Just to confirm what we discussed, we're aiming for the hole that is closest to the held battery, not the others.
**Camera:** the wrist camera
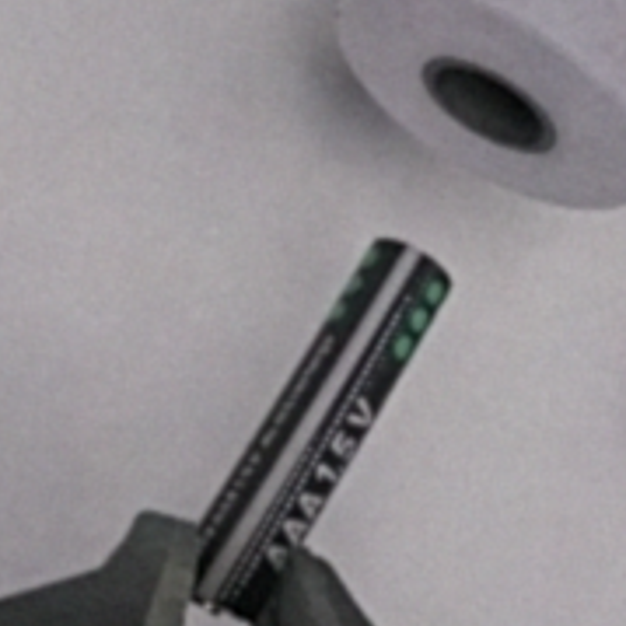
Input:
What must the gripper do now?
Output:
Swing the held battery's rear end 3° away from the viewer, pivoting on its leading end. Shift the held battery 1.9 mm to the left and 5.3 mm toward the viewer. Then guide it straight in.

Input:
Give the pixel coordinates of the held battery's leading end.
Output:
[414, 260]

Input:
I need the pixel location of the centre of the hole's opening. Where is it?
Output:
[488, 106]

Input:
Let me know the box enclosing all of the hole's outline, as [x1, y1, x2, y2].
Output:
[432, 65, 545, 146]

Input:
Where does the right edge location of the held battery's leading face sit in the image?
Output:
[454, 284]

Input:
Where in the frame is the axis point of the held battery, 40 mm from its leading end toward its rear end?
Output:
[224, 575]

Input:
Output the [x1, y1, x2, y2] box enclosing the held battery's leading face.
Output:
[373, 232, 455, 287]

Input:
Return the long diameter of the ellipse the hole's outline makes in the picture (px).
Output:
128 px

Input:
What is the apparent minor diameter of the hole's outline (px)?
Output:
53 px

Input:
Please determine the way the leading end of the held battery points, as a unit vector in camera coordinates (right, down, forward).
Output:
[0.48, -0.74, 0.46]

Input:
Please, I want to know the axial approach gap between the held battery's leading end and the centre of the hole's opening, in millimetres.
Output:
18.1 mm

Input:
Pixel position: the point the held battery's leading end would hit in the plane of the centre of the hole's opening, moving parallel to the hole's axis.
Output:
[492, 131]

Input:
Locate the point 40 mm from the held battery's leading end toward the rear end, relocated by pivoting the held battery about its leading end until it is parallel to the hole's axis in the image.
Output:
[219, 572]

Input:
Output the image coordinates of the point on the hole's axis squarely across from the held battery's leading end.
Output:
[407, 238]

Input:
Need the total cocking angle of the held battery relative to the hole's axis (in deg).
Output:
3°
